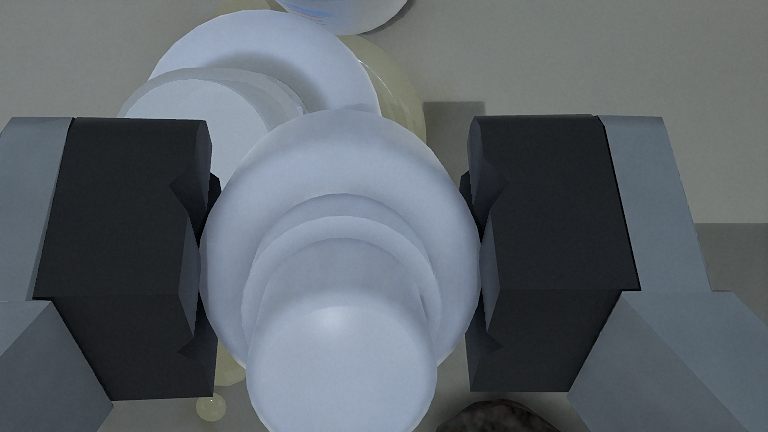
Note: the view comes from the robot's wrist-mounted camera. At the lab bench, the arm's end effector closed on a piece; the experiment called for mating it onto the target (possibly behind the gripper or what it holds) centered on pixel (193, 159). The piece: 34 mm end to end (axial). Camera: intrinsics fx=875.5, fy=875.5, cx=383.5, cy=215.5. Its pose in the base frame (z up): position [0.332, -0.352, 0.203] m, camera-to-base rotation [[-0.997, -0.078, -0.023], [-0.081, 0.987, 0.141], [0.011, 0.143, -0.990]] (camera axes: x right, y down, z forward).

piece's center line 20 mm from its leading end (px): (341, 298)
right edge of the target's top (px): (280, 159)
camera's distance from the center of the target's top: 8.5 cm
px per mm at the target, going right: 10.5
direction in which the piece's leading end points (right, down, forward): [-0.05, -0.23, 0.97]
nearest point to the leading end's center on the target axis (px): (185, 163)
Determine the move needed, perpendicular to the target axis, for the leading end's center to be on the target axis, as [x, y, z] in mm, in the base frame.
[14.5, -4.8, 0.0]
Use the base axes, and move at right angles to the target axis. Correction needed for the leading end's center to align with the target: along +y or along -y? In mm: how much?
-y, 5 mm
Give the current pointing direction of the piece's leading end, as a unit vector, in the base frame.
[0.05, -0.09, -0.99]
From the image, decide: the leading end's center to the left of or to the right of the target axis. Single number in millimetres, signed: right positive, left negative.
14
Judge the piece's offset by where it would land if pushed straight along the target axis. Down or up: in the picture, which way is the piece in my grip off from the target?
down
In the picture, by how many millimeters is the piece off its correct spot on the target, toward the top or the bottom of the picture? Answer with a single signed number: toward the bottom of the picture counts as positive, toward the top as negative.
+6 mm
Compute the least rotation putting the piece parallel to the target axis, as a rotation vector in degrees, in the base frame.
[5, 3, 0]
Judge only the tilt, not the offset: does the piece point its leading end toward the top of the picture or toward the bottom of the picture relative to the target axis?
up
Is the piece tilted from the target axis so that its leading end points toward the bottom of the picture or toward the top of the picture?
up
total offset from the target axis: 15 mm
